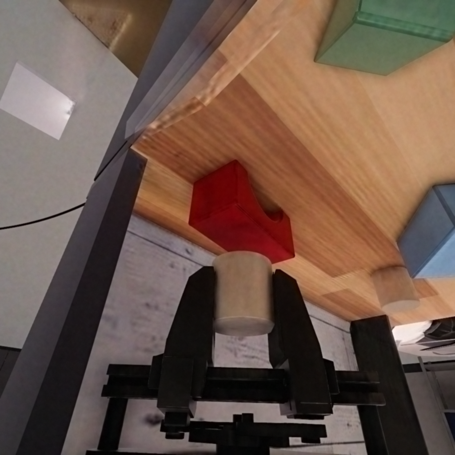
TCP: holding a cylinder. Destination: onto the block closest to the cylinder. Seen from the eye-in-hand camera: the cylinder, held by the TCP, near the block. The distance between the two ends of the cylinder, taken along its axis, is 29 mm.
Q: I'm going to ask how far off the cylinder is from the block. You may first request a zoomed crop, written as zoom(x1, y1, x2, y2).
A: zoom(110, 150, 320, 360)
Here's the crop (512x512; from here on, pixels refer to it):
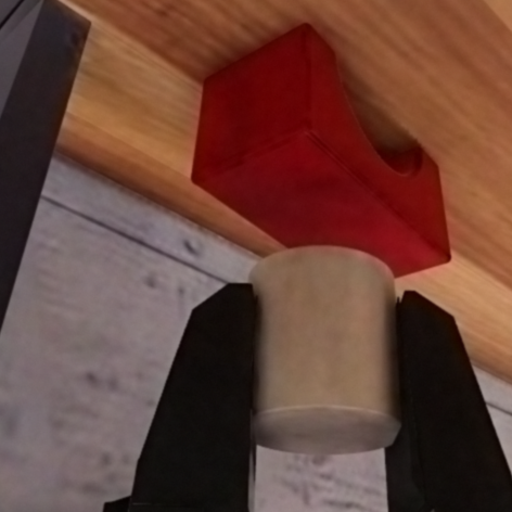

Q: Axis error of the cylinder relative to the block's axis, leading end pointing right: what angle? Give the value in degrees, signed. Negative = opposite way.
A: 0

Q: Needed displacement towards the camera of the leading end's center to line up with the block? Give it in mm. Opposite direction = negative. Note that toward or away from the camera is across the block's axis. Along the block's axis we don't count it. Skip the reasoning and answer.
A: -6.6

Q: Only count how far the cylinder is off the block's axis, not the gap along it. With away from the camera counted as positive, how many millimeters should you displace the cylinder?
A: 6.6 mm

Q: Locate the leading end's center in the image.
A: [320, 281]

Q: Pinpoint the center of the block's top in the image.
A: [331, 226]

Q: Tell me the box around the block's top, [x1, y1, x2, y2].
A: [186, 127, 454, 295]

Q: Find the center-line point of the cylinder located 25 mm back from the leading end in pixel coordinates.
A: [321, 409]

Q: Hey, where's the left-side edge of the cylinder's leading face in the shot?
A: [248, 281]

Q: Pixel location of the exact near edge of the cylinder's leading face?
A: [319, 243]

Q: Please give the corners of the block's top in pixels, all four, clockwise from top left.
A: [186, 183], [307, 127], [454, 263], [348, 295]

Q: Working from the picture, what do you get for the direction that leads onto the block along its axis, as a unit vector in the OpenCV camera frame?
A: [0.02, -0.81, 0.58]

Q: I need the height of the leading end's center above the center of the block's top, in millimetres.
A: 16.7 mm

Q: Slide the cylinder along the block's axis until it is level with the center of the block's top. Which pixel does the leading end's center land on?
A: [320, 210]
